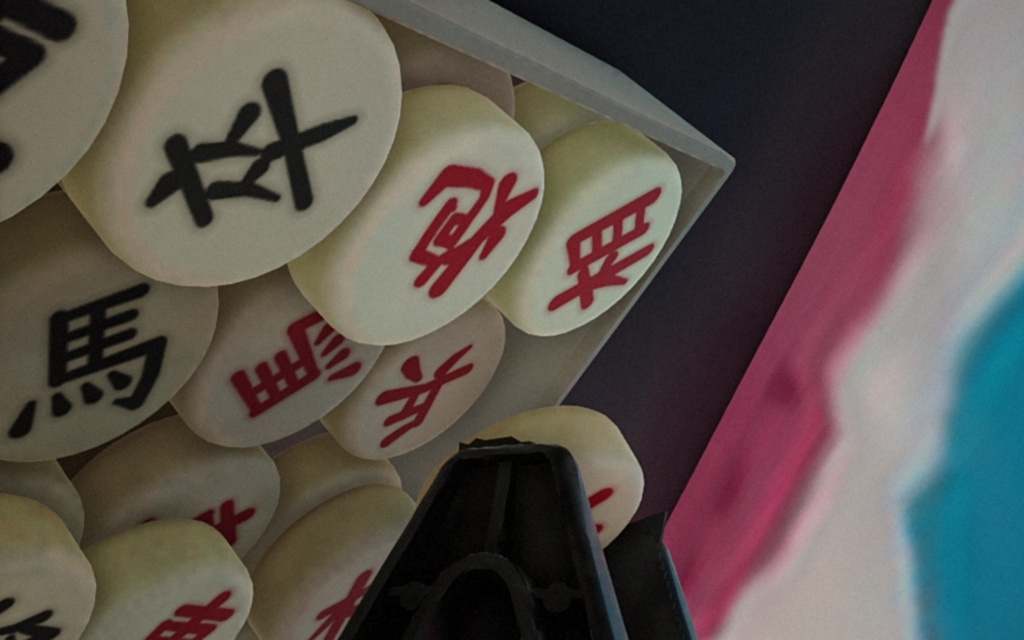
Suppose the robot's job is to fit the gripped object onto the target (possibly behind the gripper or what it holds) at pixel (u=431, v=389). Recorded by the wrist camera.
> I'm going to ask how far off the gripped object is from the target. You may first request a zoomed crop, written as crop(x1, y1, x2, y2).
crop(200, 130, 660, 590)
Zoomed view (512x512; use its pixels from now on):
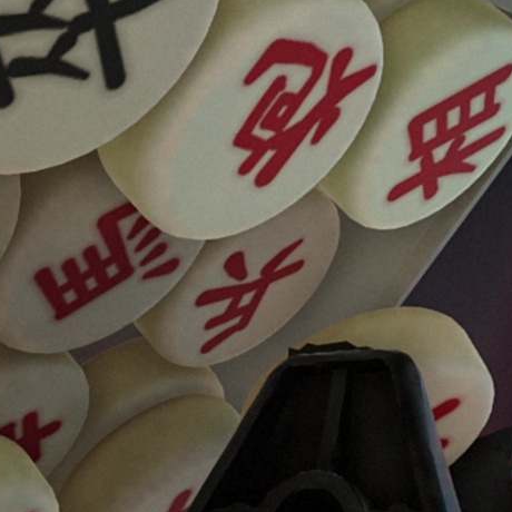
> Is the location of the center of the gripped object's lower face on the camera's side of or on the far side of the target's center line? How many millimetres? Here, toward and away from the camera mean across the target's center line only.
2.6 mm to the camera's side
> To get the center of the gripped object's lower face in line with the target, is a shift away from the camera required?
yes
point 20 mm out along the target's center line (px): (369, 409)
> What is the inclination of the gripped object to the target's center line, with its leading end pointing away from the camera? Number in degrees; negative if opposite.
9
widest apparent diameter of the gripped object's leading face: 247 px
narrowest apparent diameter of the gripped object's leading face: 123 px
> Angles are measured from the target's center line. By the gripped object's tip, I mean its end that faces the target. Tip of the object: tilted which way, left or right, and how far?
14° to the right
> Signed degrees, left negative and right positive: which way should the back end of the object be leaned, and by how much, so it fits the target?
+14°
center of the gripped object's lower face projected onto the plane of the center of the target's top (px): (253, 278)
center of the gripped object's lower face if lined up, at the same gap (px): (352, 391)
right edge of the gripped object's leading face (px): (455, 317)
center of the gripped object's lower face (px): (350, 381)
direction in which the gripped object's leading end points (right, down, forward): [-0.39, -0.70, 0.60]
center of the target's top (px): (257, 288)
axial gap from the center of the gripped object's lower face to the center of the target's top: 17.2 mm
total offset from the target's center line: 2.6 mm
